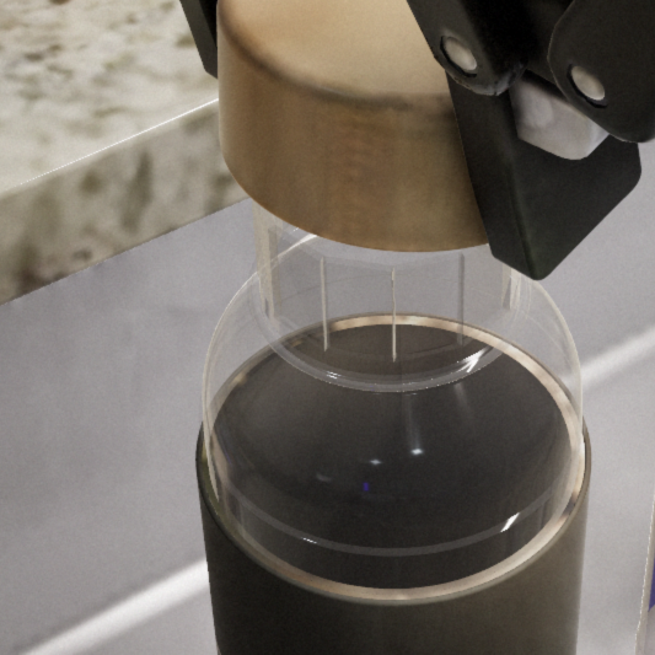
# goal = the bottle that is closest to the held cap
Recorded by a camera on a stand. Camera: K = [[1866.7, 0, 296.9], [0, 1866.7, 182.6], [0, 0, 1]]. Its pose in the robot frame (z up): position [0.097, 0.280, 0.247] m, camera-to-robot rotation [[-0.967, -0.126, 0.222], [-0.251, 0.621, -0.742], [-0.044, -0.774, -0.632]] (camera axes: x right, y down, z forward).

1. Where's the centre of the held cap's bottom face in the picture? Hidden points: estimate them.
(405, 138)
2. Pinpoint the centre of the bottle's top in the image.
(387, 179)
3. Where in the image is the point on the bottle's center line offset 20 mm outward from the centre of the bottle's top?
(385, 78)
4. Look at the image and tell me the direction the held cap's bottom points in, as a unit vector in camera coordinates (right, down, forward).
[-0.01, 0.80, 0.60]
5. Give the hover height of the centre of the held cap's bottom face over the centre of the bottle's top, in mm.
34.8
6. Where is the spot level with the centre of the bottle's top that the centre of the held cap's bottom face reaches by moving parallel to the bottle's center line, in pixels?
(407, 325)
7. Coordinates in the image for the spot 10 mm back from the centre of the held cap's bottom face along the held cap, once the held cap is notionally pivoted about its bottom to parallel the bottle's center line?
(404, 77)
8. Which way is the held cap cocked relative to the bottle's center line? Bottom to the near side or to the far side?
near side
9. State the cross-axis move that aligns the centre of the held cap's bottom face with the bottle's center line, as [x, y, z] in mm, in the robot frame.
[10.1, -32.4, 0.0]
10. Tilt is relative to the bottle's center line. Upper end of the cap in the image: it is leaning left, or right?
right
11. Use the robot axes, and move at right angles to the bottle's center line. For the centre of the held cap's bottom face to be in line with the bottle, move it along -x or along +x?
+x
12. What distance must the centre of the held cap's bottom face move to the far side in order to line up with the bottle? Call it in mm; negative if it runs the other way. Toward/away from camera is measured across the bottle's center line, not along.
33.9
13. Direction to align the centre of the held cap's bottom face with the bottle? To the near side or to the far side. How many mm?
33.9 mm to the far side
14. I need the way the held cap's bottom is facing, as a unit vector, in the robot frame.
[0.04, 0.05, -1.00]
